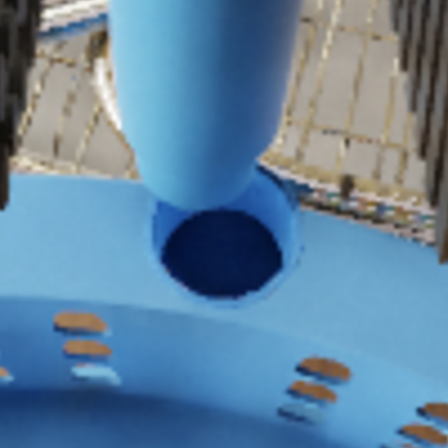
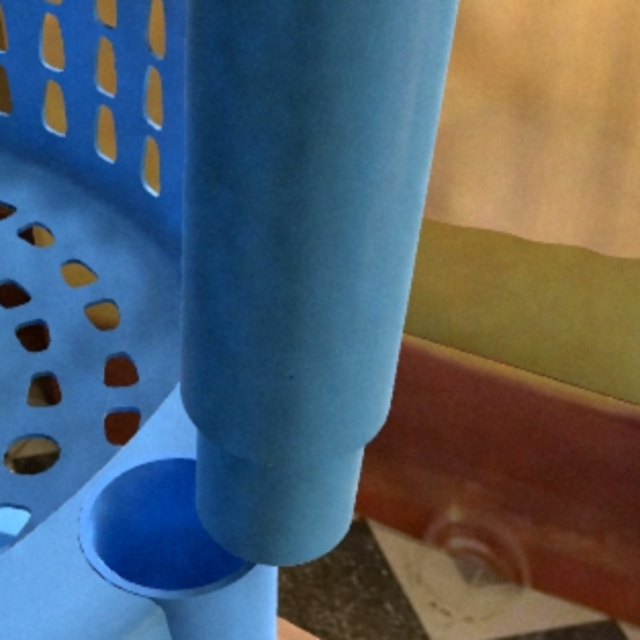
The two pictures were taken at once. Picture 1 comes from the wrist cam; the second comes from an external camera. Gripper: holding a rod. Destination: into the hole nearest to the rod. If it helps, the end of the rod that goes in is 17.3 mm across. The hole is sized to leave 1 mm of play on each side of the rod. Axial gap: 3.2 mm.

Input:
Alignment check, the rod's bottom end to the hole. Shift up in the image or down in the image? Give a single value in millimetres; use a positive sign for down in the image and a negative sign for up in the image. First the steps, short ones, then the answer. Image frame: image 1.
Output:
Leading end at (197, 154), hole at (224, 231)
Gap along the axis ≈ 3.2 mm
Pushed straight in, it lands at (197, 160)
Its miss has a component of 70.9 px up in the image
Scale that way ≈ 6.78 px/mm
Offset = 70.9 / 6.78 = 10.5 mm
Answer: 10.5
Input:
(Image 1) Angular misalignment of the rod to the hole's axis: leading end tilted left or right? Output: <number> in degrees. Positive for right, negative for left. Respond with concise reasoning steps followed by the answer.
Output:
Leading end at (197, 154)
30 mm back along its center line: (202, 68)
If it were straight, that would be at (196, 88)
The difference has a component of 5.7 px right
At about 8.28 px/mm, that's 5.7 / 8.28 = 0.7 mm
Its back end leans asin(0.7 / 30) = 1° that way, so its leading end points left
Answer: -1
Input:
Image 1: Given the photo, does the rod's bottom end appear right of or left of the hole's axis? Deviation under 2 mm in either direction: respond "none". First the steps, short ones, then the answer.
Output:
Leading end at (197, 154), hole at (224, 231)
Gap along the axis ≈ 3.2 mm
Pushed straight in, it lands at (197, 160)
Its miss has a component of 26.4 px left
Scale that way ≈ 7.12 px/mm
Offset = 26.4 / 7.12 = 3.7 mm
Answer: Left
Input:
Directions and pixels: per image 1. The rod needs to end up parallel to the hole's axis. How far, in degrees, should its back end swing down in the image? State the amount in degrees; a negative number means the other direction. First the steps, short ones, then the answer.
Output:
Leading end at (197, 154)
30 mm back along its center line: (202, 68)
If it were straight, that would be at (196, 88)
The difference has a component of 20.3 px up in the image
At about 7.76 px/mm, that's 20.3 / 7.76 = 2.6 mm
Its back end leans asin(2.6 / 30) = 5° that way, so its leading end points down in the image
Answer: 5
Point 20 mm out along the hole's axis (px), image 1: (226, 197)
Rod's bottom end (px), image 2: (273, 506)
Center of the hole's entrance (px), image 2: (175, 520)
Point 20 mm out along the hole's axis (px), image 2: (164, 390)
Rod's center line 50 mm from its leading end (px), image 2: (307, 130)
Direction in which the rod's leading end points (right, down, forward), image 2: [0.03, 0.75, 0.66]
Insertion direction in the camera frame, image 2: [0.10, 0.79, 0.61]
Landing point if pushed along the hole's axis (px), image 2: (273, 525)
